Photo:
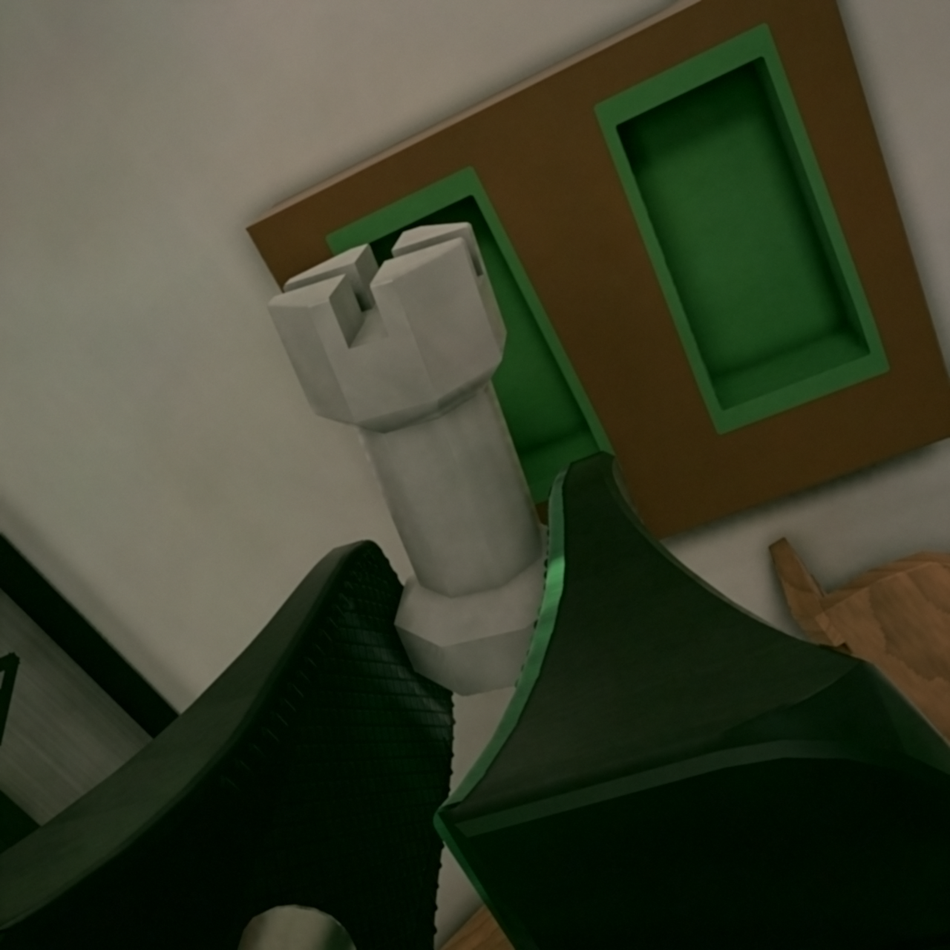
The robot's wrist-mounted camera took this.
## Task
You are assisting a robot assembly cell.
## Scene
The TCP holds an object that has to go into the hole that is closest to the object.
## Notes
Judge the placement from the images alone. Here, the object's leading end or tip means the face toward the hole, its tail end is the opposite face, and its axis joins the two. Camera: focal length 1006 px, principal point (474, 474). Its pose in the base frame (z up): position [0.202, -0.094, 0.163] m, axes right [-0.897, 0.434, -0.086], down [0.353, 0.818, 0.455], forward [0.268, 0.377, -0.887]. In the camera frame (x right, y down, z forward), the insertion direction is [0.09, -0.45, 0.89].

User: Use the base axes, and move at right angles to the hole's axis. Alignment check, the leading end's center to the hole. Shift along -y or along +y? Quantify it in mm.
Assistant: +y, 6.4 mm
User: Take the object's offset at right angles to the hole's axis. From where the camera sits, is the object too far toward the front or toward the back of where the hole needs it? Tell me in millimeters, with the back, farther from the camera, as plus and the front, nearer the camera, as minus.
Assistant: -7.6 mm
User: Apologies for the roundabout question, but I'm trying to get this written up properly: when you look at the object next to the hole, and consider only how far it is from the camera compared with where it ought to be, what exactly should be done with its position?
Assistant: Move it farther from the camera
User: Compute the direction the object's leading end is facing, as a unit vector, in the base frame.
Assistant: [0.00, 0.00, -1.00]
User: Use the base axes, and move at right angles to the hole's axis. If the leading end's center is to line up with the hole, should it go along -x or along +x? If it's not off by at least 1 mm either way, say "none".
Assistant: +x
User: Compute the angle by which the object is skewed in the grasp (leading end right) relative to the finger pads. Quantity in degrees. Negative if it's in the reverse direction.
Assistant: 0
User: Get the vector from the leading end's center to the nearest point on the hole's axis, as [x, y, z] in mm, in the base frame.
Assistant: [4.2, 6.4, 0.0]
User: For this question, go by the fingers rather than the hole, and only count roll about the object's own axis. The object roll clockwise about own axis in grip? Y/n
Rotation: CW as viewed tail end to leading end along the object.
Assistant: yes
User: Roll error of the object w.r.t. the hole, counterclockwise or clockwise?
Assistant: clockwise
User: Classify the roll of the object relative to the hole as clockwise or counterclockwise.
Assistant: clockwise
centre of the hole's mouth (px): (476, 360)
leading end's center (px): (456, 419)
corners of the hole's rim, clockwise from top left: (339, 257), (479, 190), (603, 456), (474, 506)
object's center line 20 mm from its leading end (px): (434, 501)
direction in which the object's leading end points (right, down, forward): [0.09, -0.45, 0.89]
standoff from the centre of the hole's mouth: 39.6 mm
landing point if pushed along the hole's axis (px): (483, 313)
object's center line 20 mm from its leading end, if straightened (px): (435, 501)
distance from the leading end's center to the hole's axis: 7.7 mm
